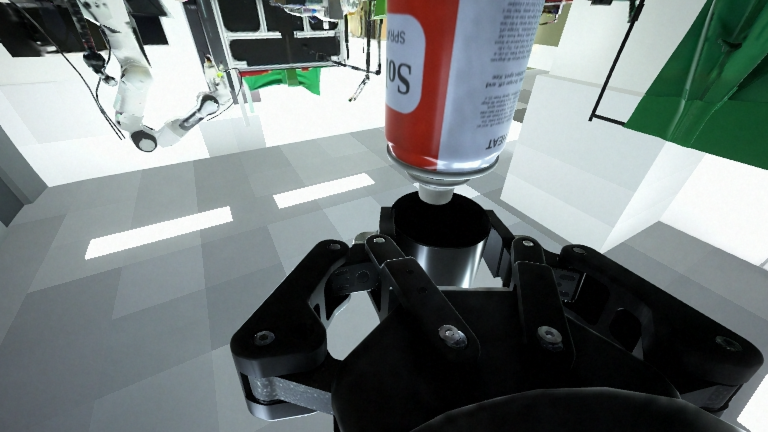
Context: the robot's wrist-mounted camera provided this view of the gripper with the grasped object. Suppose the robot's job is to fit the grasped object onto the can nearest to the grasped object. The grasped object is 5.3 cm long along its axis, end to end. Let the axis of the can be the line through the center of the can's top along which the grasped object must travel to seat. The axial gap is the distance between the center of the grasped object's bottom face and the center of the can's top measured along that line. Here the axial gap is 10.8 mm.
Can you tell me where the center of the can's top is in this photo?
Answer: [435, 196]

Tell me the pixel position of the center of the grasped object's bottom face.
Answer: [439, 215]

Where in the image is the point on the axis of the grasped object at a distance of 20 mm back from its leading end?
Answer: [435, 243]

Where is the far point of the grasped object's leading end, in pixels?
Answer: [443, 190]

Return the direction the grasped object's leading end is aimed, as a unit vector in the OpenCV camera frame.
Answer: [0.02, -0.81, -0.59]

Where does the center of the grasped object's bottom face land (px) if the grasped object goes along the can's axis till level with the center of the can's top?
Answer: [442, 197]

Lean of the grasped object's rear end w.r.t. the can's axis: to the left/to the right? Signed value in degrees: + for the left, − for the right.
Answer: 0

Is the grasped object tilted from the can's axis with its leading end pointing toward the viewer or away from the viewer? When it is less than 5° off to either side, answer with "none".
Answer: none
